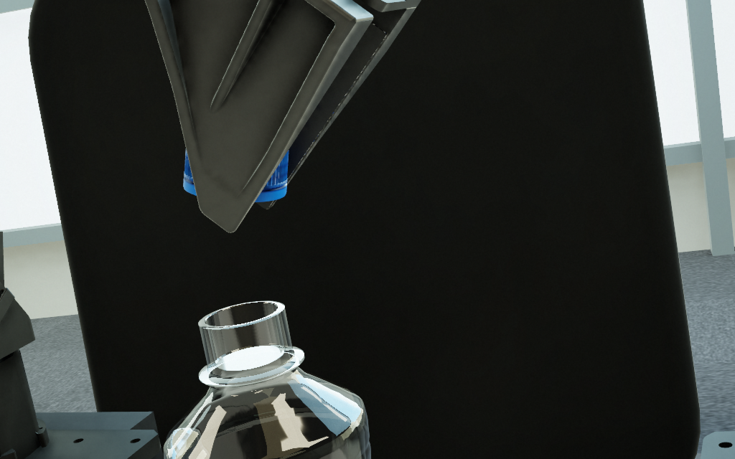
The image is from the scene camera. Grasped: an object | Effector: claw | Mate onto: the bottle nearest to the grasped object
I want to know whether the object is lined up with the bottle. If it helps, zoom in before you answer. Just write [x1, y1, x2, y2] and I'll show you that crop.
[120, 160, 350, 390]
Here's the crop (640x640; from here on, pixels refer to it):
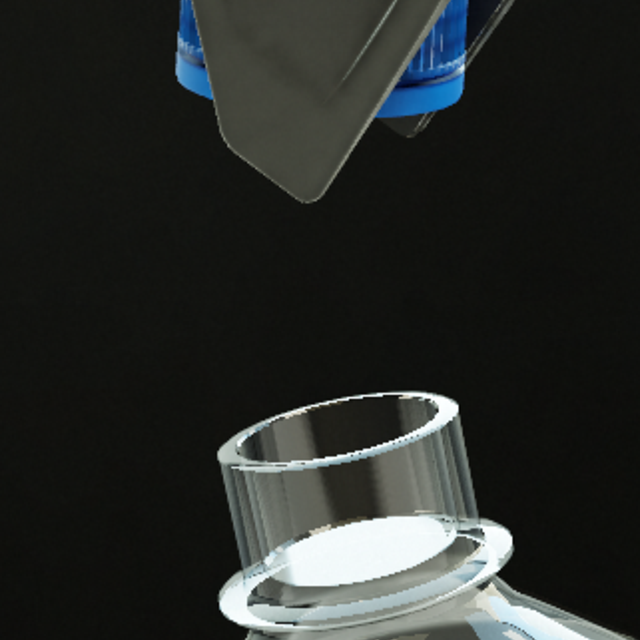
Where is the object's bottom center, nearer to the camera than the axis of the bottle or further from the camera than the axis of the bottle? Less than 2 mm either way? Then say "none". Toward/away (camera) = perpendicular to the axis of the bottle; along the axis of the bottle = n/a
Further
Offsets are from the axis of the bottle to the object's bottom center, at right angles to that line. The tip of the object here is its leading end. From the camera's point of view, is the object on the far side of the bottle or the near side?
The far side
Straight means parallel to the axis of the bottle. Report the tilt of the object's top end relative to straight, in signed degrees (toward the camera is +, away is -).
+5°
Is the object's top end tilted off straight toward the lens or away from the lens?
Toward the lens, 5 degrees.
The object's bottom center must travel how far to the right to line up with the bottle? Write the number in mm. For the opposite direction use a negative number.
-5.5
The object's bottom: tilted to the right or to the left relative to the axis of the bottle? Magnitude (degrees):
Left, 14 deg
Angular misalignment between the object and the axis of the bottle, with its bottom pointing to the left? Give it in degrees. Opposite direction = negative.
14
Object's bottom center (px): [320, 84]
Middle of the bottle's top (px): [337, 427]
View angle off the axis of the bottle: 75 deg
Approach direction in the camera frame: [0.16, 0.96, 0.21]
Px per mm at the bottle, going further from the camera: 2.4
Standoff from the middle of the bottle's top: 35.2 mm
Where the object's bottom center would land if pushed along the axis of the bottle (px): [378, 381]
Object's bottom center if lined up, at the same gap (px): [274, 115]
